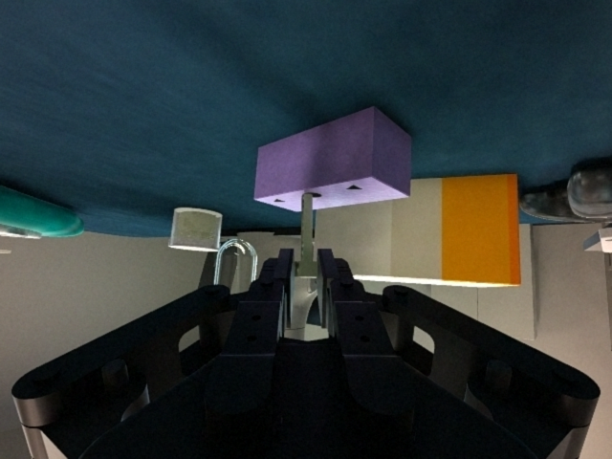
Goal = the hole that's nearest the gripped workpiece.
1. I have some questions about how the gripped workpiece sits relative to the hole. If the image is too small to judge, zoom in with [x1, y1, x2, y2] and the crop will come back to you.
[240, 150, 340, 250]
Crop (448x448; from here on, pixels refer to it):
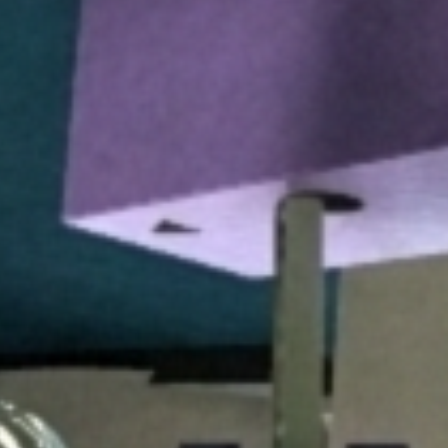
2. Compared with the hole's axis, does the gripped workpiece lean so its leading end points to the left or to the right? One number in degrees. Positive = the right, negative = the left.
-3
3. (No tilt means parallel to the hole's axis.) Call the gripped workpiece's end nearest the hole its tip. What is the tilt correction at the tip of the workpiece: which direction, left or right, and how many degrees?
Right, 3°
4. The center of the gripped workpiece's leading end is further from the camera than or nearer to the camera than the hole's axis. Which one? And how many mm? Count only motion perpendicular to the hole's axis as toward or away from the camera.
Nearer, 2.8 mm
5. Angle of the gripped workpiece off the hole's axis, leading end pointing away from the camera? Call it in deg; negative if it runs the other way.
2
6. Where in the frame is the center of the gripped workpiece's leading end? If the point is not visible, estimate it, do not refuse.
[299, 202]
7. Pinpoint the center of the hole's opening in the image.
[323, 202]
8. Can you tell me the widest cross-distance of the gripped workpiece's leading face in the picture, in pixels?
48 px
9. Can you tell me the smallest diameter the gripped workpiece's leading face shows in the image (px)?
14 px
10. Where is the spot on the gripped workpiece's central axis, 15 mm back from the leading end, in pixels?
[297, 331]
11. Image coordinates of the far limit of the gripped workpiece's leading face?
[299, 209]
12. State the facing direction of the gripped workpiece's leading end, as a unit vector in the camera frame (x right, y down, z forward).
[0.01, -0.98, 0.19]
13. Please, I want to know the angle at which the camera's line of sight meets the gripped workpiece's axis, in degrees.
73°
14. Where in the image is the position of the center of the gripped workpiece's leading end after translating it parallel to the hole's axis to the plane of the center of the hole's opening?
[299, 194]
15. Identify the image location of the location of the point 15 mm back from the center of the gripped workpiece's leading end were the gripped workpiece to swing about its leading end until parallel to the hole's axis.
[290, 331]
